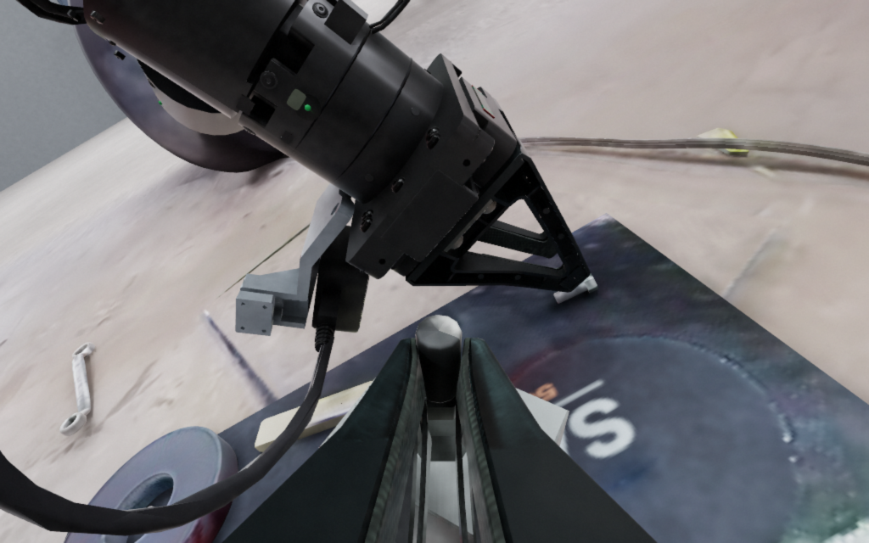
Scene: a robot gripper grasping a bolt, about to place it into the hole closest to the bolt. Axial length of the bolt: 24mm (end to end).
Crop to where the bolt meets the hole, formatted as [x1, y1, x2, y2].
[350, 280, 570, 500]
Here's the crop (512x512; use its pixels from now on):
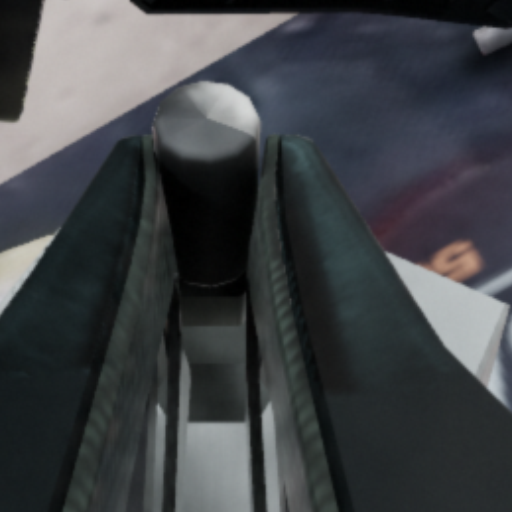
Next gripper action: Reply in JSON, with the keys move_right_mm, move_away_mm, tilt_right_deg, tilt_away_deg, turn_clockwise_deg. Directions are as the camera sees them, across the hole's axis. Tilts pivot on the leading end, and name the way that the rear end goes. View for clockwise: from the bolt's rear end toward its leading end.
{"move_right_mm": 0.1, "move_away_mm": 1.5, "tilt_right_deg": -1, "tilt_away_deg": 1, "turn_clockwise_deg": 0}
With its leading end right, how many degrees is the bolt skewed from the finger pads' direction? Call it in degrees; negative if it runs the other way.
-2
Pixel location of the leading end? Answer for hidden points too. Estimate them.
[208, 285]
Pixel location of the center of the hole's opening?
[211, 355]
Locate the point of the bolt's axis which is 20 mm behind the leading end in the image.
[209, 148]
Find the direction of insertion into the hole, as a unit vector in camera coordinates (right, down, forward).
[0.02, 0.76, 0.65]
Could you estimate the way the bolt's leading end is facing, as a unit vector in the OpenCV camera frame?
[0.00, 0.75, 0.66]
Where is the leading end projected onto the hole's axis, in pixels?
[209, 271]
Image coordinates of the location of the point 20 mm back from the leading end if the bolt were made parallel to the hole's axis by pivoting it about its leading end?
[204, 146]
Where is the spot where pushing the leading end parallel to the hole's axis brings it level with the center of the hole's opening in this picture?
[210, 368]
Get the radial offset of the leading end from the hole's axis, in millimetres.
2 mm
